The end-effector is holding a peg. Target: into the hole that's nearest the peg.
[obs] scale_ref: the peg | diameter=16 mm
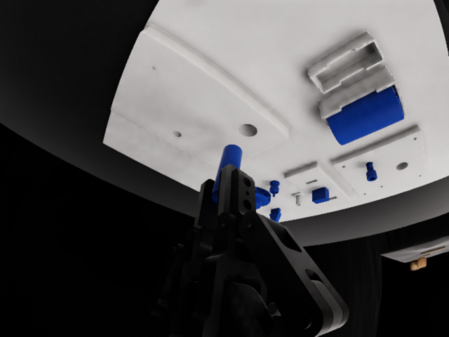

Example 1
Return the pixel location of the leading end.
(232, 151)

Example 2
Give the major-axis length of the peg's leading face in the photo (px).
19 px

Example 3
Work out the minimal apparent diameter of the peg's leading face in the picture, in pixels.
15 px

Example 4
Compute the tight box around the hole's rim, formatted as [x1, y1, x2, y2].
[238, 124, 257, 136]

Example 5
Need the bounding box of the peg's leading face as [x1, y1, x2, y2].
[223, 143, 242, 158]

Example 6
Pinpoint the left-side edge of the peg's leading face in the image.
(223, 150)

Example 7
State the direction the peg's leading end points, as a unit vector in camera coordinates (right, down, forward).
[0.16, -0.69, 0.70]

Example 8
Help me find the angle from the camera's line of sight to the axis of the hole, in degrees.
48 degrees

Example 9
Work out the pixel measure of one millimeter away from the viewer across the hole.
0.7

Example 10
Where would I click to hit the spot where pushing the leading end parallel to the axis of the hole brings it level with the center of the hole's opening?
(237, 129)

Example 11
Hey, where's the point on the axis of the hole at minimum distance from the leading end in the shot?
(244, 152)

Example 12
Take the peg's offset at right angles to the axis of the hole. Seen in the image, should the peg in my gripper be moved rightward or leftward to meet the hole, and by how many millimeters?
Rightward, 9.6 mm

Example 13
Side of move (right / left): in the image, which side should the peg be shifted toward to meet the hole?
Right

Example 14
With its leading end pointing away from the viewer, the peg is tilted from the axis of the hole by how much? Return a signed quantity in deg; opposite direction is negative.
15
